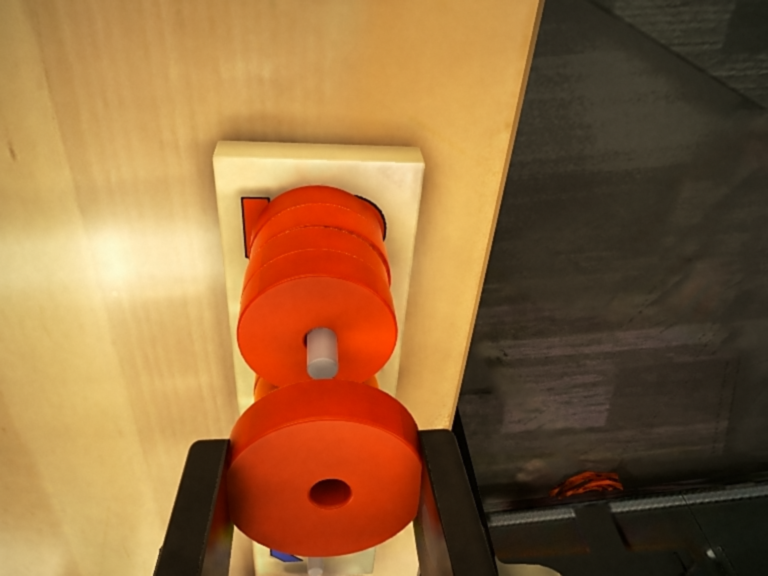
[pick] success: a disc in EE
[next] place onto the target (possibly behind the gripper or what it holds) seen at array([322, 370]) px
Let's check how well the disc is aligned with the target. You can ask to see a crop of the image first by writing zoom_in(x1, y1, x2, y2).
zoom_in(180, 256, 500, 576)
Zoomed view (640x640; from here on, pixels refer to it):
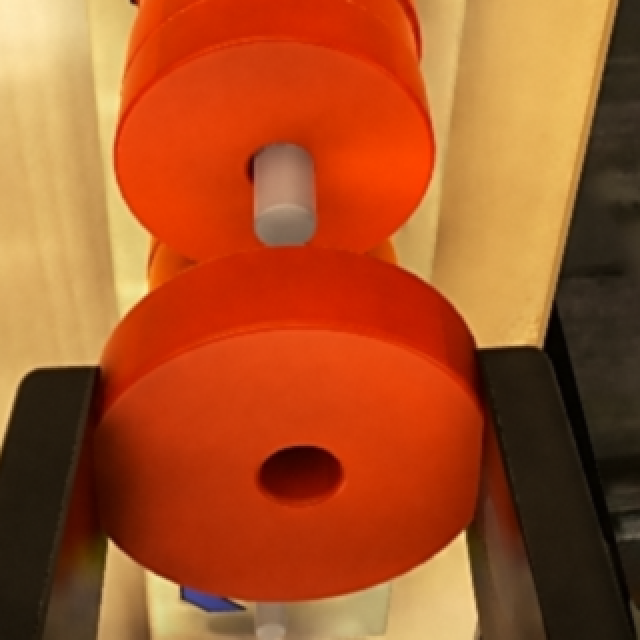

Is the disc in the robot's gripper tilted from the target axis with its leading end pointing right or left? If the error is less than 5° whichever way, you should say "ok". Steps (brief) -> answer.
Leading end at (291, 390)
10 mm back along its center line: (292, 474)
If it were straight, that would be at (294, 481)
The difference has a component of 1.0 px left
At about 11.23 px/mm, that's 1.0 / 11.23 = 0.1 mm
Its back end leans asin(0.1 / 10) = 1° that way, so its leading end points right
Answer: ok

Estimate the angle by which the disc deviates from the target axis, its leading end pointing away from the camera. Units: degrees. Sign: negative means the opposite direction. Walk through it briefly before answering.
Leading end at (291, 390)
10 mm back along its center line: (292, 474)
If it were straight, that would be at (294, 481)
The difference has a component of 6.5 px toward the camera
At about 6.59 px/mm, that's 6.5 / 6.59 = 1.0 mm
Its back end leans asin(1.0 / 10) = 6° that way, so its leading end points away from the camera
Answer: 6
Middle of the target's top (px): (285, 229)
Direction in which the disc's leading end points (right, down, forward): [-0.09, -0.52, 0.85]
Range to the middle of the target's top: 13.2 cm

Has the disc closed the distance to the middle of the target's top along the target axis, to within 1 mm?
No
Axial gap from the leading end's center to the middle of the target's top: 19.7 mm
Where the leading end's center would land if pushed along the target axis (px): (288, 243)
